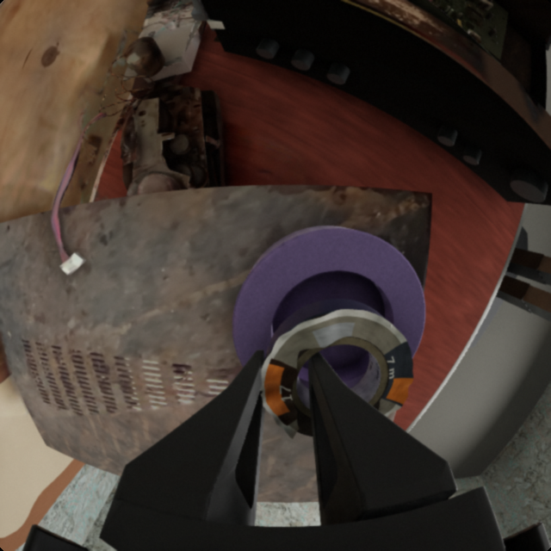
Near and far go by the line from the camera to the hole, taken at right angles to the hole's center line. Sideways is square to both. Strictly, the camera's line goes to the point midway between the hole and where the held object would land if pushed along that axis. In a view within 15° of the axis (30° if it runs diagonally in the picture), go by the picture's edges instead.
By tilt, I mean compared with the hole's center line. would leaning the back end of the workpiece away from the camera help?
yes
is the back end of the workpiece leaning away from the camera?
no
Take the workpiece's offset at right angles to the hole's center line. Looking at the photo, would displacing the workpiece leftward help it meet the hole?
No
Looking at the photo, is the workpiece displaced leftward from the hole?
Yes
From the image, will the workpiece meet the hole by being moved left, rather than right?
No
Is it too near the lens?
No
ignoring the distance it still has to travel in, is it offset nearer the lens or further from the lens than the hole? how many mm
further from the lens, 6.4 mm
